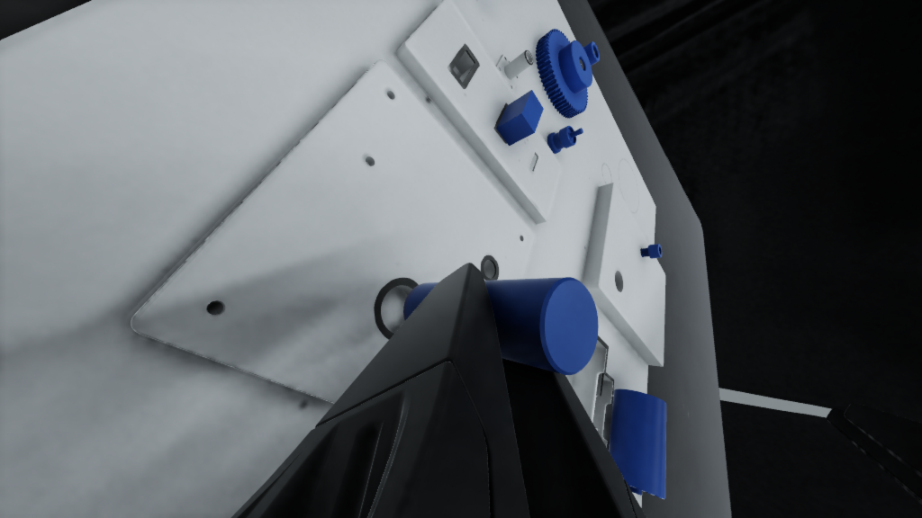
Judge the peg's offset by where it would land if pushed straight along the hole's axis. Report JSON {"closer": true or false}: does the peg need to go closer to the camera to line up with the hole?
{"closer": false}
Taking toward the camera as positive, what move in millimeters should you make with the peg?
-1.8 mm
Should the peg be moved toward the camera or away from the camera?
away from the camera
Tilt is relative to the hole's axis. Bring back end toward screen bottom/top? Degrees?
Toward screen top, 3°
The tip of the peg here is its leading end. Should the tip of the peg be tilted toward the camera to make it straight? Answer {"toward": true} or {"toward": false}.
{"toward": true}
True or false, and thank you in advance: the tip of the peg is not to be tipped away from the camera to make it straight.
True
